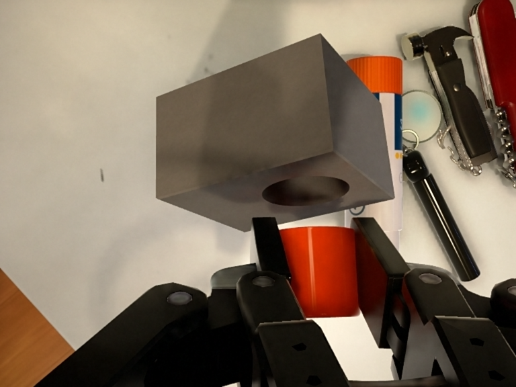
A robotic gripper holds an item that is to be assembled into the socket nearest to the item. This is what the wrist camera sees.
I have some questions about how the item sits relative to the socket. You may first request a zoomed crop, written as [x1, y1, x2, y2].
[240, 150, 450, 360]
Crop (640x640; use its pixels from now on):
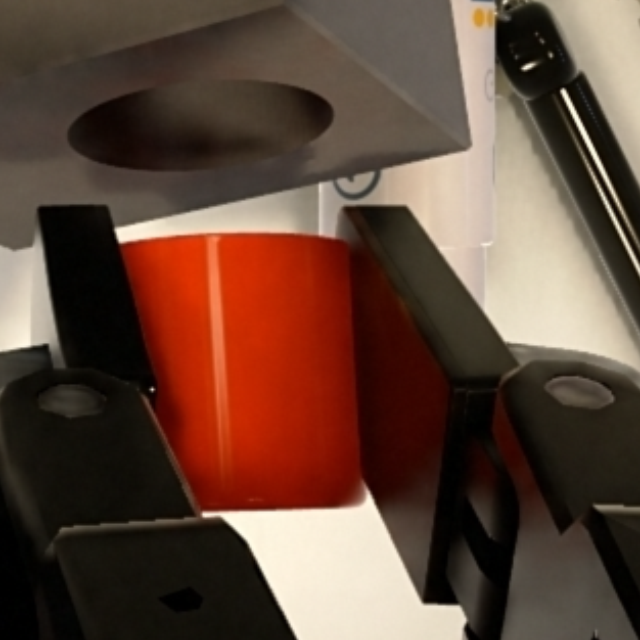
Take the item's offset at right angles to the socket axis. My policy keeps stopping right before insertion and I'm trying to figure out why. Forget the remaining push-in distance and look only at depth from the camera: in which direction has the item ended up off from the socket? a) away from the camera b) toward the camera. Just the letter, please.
b
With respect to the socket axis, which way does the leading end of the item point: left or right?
right
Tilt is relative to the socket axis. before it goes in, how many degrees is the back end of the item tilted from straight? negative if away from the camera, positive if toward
-7°
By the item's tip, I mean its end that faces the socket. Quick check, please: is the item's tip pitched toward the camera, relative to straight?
Yes
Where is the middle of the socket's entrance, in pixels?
(200, 128)
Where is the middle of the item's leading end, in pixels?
(216, 252)
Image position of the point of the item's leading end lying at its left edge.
(81, 258)
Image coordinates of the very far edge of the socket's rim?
(203, 169)
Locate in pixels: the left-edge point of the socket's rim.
(67, 140)
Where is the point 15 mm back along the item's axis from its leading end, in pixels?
(223, 404)
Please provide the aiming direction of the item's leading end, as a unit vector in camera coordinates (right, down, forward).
[-0.03, -0.98, 0.21]
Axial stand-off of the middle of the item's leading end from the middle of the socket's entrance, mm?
15 mm
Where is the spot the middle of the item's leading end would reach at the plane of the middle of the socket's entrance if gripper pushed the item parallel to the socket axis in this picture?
(204, 114)
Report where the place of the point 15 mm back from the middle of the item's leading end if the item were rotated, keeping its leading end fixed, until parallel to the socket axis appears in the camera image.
(230, 401)
